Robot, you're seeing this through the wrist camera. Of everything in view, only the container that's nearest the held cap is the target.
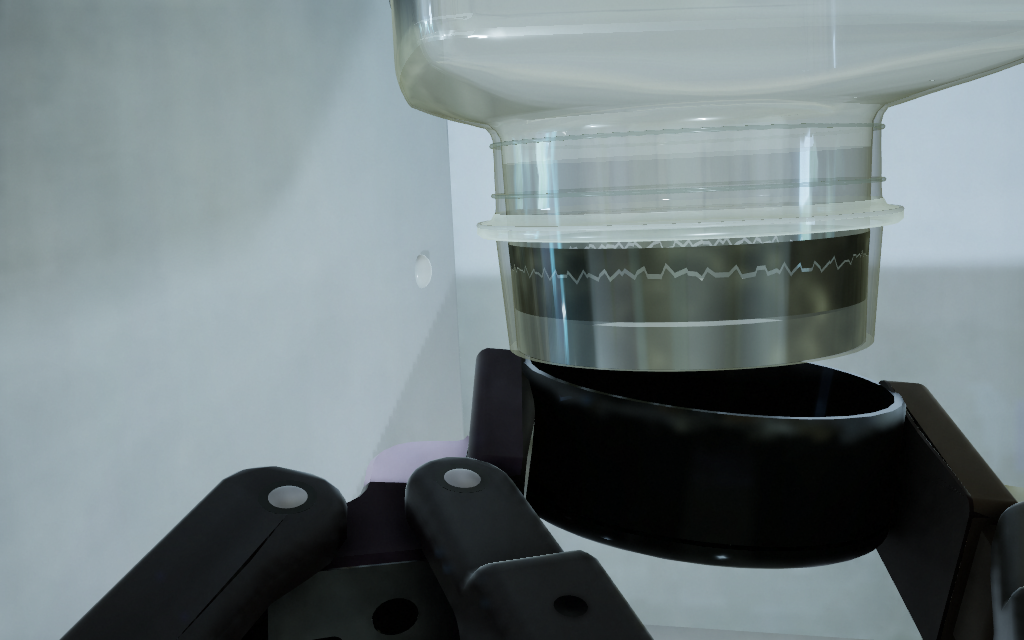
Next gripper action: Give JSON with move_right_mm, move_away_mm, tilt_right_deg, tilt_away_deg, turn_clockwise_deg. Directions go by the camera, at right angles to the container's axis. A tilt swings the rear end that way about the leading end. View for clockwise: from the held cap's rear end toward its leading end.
{"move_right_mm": -2.7, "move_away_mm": -8.8, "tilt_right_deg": 8, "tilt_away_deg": 0, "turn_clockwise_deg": 0}
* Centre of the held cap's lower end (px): (707, 373)
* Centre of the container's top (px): (687, 340)
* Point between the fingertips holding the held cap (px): (691, 417)
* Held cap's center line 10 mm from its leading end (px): (700, 440)
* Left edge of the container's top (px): (509, 344)
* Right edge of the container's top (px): (874, 336)
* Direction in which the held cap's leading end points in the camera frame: [0.08, -0.99, -0.14]
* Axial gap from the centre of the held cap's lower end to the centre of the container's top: 0.62 cm
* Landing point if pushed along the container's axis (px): (706, 330)
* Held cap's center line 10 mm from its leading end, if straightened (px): (709, 441)
